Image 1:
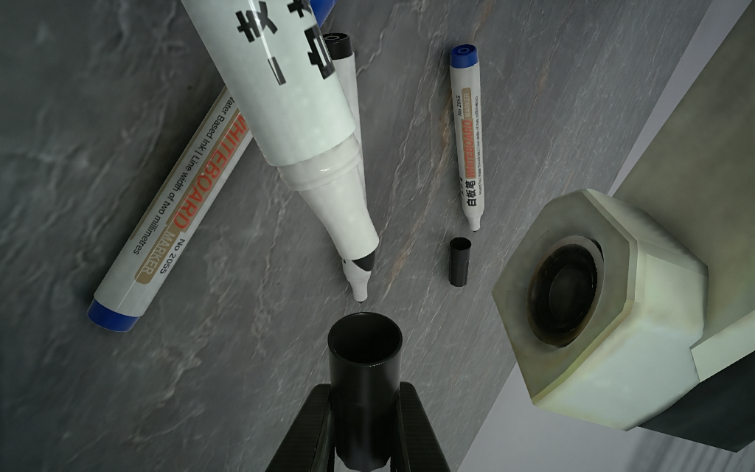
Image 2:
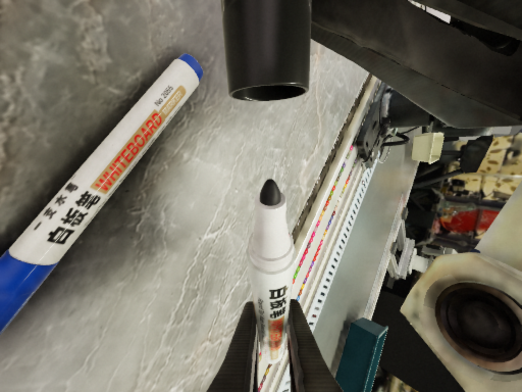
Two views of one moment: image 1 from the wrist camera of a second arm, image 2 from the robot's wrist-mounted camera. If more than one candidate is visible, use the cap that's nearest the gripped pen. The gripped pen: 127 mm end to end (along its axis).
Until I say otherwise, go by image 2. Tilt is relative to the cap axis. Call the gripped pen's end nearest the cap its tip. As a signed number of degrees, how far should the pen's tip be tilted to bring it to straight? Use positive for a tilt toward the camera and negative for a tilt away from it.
-21°

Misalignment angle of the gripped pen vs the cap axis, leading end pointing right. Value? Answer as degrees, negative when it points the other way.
1

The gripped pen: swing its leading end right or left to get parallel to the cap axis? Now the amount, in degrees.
left, 1 deg

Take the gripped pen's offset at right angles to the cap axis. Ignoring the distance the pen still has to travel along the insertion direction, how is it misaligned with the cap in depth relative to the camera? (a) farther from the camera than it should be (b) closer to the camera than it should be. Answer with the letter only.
b

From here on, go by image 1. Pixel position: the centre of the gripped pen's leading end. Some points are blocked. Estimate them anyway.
(370, 270)

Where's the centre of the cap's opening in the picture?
(365, 336)

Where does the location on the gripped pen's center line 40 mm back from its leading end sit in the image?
(256, 22)

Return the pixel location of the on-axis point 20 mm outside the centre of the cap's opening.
(365, 247)

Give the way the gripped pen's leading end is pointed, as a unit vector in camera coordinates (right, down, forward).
[0.34, 0.80, 0.50]

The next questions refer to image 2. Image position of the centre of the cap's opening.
(268, 94)

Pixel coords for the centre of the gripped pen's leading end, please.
(270, 179)

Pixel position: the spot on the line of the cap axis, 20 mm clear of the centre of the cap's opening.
(271, 200)

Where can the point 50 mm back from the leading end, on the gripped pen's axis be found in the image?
(271, 294)

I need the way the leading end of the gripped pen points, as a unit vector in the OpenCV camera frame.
[-0.04, -0.78, -0.62]

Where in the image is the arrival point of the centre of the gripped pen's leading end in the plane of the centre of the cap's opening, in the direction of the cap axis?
(267, 93)

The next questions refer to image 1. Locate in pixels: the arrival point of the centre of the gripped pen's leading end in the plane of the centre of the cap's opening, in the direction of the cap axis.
(369, 336)

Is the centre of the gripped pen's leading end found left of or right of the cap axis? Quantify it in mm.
right, 0.8 mm

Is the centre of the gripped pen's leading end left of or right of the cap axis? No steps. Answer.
right
